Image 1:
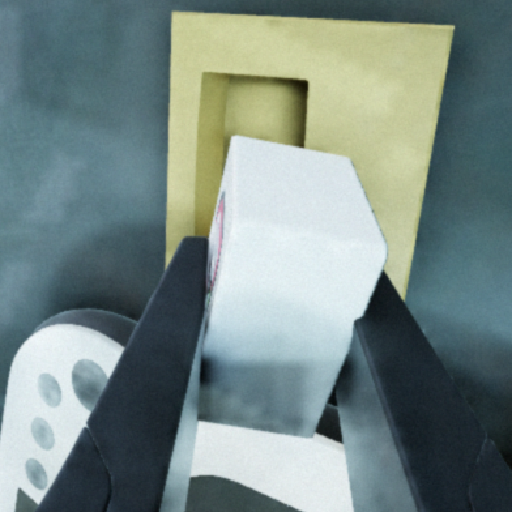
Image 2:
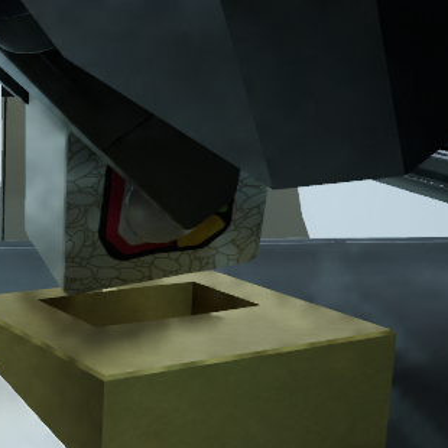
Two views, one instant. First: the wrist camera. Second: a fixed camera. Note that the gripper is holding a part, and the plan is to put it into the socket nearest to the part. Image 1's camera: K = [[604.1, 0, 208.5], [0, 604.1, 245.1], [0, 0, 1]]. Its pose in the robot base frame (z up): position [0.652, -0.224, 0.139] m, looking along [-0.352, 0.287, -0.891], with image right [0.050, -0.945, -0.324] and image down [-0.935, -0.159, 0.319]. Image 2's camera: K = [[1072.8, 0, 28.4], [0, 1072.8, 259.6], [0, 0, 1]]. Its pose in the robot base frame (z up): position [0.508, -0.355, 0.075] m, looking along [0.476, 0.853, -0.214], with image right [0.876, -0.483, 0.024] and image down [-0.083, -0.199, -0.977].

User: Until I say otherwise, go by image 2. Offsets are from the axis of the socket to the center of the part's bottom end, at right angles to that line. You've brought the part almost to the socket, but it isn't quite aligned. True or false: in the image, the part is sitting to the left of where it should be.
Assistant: True
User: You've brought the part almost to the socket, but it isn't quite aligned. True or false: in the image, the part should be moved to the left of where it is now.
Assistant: False
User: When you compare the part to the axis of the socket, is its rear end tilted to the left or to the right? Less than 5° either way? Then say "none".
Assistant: none
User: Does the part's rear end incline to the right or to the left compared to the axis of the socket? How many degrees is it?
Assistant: right, 1°
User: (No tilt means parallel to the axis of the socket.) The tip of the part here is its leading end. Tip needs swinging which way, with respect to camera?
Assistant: Toward the camera.
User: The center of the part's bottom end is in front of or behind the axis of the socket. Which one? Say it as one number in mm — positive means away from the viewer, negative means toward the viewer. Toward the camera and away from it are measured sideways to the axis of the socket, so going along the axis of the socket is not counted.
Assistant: -10.9
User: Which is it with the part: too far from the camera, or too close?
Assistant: Too close to the camera, 10.9 mm.
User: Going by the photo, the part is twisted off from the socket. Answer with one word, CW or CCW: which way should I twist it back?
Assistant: CCW
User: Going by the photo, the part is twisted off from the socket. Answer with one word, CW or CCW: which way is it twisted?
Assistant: CW
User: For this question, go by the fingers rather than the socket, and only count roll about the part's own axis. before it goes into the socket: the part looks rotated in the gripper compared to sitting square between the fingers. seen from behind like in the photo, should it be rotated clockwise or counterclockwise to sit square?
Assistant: counterclockwise
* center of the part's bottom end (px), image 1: [265, 234]
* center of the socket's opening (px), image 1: [247, 171]
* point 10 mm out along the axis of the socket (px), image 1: [232, 182]
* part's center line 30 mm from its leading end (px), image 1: [276, 342]
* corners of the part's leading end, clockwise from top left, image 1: [232, 131], [349, 154], [293, 319], [194, 302]
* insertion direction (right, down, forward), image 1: [0.32, -0.32, 0.89]
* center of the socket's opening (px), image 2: [149, 302]
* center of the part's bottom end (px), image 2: [139, 249]
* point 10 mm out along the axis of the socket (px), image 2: [151, 250]
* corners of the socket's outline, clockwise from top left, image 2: [35, 298], [192, 280], [263, 305], [97, 328]
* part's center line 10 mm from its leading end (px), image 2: [142, 199]
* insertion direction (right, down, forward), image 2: [-0.02, 0.98, 0.21]
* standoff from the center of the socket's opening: 12.4 mm
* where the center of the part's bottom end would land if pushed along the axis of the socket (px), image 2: [136, 316]
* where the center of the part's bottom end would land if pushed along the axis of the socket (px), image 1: [280, 215]
